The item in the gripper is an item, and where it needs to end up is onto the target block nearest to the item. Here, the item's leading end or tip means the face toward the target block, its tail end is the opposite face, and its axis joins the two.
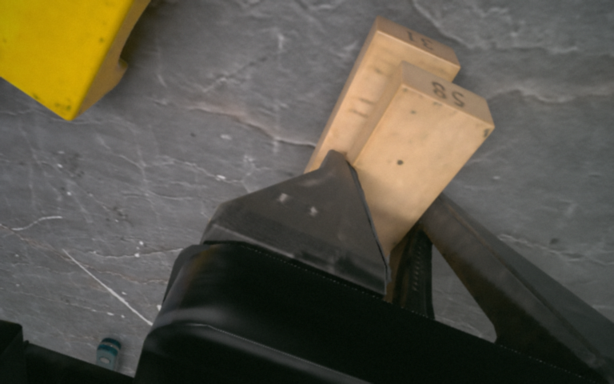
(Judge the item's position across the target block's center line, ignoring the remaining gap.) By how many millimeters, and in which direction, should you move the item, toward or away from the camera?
4.5 mm toward the camera
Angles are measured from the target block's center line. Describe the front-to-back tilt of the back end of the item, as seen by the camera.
Leaning away from the camera
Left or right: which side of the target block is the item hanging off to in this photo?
right
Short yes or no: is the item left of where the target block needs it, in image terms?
No
